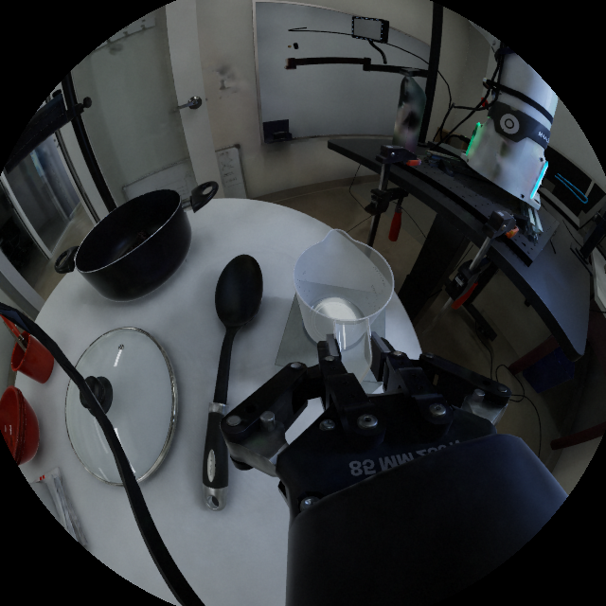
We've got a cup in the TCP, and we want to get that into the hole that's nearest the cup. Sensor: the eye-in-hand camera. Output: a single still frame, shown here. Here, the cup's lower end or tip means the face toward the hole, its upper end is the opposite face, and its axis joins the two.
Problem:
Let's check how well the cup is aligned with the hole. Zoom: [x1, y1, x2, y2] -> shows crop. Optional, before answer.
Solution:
[250, 240, 410, 400]
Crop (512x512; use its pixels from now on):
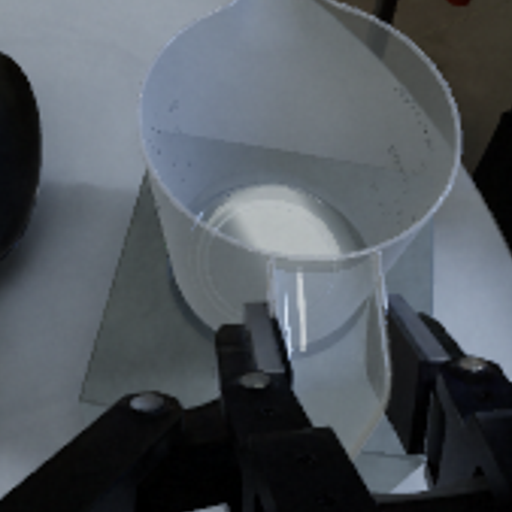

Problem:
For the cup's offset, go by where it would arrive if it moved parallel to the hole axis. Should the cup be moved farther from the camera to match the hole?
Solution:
Yes

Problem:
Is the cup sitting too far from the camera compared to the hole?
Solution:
No

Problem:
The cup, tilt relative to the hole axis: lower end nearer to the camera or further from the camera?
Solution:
Further

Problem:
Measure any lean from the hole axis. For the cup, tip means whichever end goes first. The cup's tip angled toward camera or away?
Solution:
away

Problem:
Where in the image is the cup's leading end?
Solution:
(270, 261)

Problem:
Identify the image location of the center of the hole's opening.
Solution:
(270, 265)

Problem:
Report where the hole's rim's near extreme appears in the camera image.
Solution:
(249, 358)

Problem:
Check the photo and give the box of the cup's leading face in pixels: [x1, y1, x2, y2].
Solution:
[181, 186, 358, 346]

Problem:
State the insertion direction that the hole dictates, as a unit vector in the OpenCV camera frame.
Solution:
[0.01, 0.58, 0.81]

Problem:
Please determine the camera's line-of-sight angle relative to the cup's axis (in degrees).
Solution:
26°

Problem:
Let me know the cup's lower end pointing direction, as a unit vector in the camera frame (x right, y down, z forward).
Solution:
[0.03, 0.51, 0.86]

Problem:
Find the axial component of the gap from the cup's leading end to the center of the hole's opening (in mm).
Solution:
8.4 mm

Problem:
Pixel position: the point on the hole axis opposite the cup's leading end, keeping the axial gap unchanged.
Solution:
(273, 253)

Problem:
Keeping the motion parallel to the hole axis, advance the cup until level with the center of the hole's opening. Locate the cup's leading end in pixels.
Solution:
(268, 274)

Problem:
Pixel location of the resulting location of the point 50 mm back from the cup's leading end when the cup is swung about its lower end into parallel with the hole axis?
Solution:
(289, 173)
